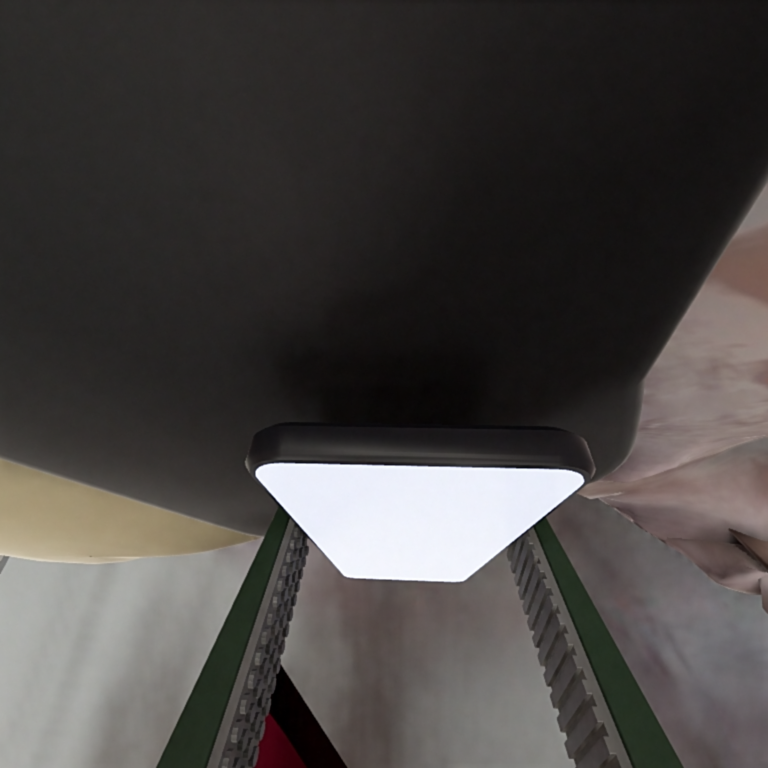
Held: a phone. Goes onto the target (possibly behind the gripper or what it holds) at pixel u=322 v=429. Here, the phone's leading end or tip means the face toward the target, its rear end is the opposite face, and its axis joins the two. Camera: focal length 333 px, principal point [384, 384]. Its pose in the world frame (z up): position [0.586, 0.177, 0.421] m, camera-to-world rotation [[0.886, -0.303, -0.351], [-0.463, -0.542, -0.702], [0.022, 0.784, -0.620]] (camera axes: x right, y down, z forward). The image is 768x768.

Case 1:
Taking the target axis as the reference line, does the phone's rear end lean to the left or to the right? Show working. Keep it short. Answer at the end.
Leading end at [406, 527]
10 mm back along its center line: [407, 555]
If it were straight, that would be at [408, 555]
The difference has a component of 1.5 px to the left
At about 2.68 px/mm, that's 1.5 / 2.68 = 0.6 mm
Its rear end leans asin(0.6 / 10) = 3° that way, so its leading end points to the right
Final answer: left

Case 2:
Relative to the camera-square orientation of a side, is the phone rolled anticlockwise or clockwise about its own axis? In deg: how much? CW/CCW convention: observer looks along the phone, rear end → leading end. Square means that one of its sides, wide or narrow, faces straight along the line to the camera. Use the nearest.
1° clockwise

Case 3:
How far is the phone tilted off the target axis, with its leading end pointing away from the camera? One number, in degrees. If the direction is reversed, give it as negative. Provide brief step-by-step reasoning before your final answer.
If it were straight, the phone would be seen about 75° from end-on
It's seen about 76° from end-on
Its rear end leans 76 - 75 = 1° further from the camera, so its leading end points nearer to the camera
Final answer: -1

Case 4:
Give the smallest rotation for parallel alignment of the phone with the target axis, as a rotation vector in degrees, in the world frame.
[0, 4, 0]

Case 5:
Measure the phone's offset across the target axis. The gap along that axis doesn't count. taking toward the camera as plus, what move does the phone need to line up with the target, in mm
+11.9 mm

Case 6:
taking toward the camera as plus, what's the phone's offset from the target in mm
-11.9 mm

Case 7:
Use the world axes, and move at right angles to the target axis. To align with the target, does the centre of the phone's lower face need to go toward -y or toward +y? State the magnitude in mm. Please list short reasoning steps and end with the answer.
Move to the right ≈ -34.7 mm, along [0.86, -0.51, 0.00]
Move further from the camera ≈ -11.9 mm, along [-0.51, -0.86, 0.00]
y: -34.7 × -0.51 + -11.9 × -0.86 = 27.9 mm
Final answer: 27.9 mm +y

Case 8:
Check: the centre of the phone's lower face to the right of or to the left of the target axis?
right

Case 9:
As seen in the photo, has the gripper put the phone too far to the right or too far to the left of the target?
It has put it too far to the right.

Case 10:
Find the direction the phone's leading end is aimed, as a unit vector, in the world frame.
[0.06, 0.00, -1.00]

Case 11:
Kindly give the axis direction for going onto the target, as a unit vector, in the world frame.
[0.00, 0.00, -1.00]

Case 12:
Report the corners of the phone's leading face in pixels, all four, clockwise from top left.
[243, 417], [598, 423], [463, 564], [344, 560]

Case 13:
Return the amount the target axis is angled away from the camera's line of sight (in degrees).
60

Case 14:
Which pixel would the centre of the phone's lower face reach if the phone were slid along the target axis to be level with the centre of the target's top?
[401, 443]
